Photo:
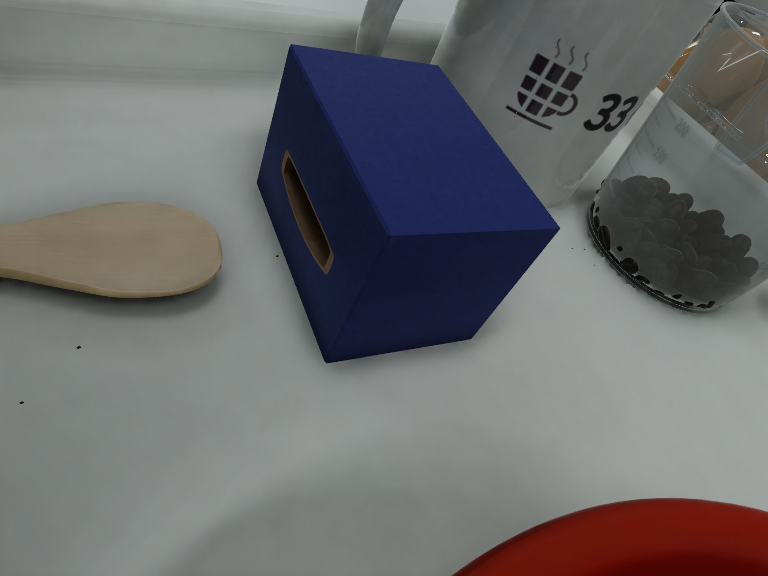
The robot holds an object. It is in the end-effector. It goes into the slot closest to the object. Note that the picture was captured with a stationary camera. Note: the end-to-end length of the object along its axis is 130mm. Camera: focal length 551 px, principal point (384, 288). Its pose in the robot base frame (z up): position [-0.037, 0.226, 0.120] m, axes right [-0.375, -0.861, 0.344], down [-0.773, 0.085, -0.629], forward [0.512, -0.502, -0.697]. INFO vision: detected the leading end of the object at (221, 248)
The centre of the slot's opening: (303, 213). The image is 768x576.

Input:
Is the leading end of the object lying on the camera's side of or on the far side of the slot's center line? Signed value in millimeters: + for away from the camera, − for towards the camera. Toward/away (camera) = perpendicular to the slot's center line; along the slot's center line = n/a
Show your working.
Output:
Leading end at (221, 248), slot at (303, 213)
Gap along the axis ≈ 19.7 mm
Pushed straight in, it lands at (293, 245)
Its miss has a component of 11.5 px away from the camera
Scale that way ≈ 1.41 px/mm
Offset = 11.5 / 1.41 = 8.2 mm
=> 8.2
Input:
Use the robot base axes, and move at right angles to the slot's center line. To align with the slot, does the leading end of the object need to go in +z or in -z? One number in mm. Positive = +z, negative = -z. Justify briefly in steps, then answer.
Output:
Move down in the image ≈ -8.4 mm, along [-0.72, 0.00, -0.69]
Move away from the camera ≈ -8.2 mm, along [0.69, 0.00, -0.72]
z: -8.4 × -0.69 + -8.2 × -0.72 = 11.7 mm
=> 11.7
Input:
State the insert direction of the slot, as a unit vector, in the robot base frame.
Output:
[0.00, -1.00, 0.00]
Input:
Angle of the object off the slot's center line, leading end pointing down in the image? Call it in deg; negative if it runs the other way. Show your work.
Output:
Leading end at (221, 248)
30 mm back along its center line: (88, 250)
If it were straight, that would be at (89, 255)
The difference has a component of 4.7 px up in the image
At about 4.36 px/mm, that's 4.7 / 4.36 = 1.1 mm
Its rear end leans asin(1.1 / 30) = 2° that way, so its leading end points down in the image
=> 2
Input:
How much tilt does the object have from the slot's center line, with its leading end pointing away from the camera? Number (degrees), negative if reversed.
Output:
-5
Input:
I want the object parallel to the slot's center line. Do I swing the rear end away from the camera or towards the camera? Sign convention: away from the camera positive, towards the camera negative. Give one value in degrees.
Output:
-5
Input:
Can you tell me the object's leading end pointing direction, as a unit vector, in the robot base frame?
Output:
[-0.08, -1.00, 0.04]
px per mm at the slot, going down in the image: 3.9
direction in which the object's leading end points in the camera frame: [0.90, -0.04, 0.43]
